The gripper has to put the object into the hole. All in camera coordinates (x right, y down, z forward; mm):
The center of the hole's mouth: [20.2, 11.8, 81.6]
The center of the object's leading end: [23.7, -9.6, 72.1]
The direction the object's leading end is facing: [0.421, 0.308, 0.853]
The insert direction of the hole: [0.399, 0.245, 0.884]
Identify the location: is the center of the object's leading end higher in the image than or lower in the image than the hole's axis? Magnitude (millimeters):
higher, 18.0 mm
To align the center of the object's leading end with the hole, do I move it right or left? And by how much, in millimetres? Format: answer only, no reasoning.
left, 9.2 mm
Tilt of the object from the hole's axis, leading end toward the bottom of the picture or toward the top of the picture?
down
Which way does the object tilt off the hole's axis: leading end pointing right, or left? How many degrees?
right, 1°
